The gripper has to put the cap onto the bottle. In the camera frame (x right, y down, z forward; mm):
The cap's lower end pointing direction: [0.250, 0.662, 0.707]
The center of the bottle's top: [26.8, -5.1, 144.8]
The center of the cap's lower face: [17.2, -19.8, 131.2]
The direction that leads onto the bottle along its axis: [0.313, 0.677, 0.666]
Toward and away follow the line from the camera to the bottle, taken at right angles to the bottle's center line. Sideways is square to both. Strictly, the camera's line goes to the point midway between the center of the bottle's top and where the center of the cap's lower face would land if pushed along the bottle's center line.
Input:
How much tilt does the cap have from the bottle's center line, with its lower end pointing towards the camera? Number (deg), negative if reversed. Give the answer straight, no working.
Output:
-2

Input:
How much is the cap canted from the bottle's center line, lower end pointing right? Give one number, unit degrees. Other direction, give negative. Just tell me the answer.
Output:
-4

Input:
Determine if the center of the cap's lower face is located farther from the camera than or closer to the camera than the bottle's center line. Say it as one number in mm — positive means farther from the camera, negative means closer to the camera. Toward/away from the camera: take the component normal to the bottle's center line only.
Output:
1

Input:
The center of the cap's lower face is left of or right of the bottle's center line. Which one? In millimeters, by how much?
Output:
3 mm left
